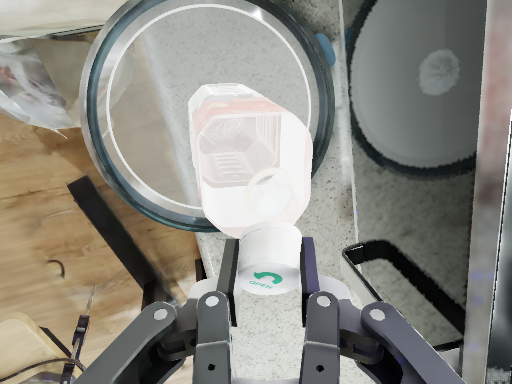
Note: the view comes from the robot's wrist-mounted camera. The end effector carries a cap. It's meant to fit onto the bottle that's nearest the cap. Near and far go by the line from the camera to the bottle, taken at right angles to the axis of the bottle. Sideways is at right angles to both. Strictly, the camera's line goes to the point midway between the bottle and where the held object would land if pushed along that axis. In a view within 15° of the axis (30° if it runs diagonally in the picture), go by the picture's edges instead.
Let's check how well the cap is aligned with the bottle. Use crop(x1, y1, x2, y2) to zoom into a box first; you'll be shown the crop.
crop(180, 150, 360, 330)
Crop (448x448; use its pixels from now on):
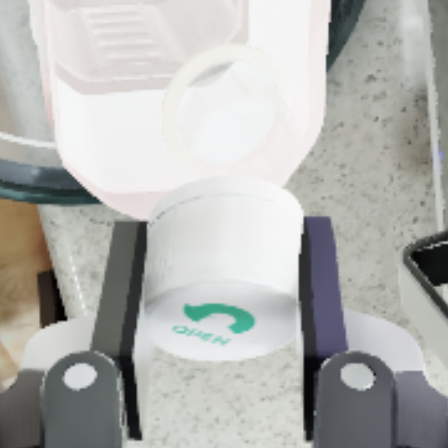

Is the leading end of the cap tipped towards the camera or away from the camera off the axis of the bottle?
towards

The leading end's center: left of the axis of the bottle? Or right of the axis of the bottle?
left

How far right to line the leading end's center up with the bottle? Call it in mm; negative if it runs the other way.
11

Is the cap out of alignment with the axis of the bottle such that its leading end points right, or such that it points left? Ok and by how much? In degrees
right, 22°

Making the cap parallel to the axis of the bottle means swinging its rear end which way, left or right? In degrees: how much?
right, 22°

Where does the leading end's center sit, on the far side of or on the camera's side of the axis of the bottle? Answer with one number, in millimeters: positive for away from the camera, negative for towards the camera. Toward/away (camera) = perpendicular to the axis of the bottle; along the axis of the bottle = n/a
3

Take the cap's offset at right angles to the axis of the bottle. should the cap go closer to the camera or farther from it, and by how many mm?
closer to the camera, 3 mm
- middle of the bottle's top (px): (246, 149)
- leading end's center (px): (225, 222)
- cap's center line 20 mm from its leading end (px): (225, 311)
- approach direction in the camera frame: [-0.19, -0.35, 0.92]
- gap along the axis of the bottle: 17 mm
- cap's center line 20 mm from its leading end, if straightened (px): (250, 274)
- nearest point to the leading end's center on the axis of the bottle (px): (267, 183)
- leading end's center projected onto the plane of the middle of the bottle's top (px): (208, 185)
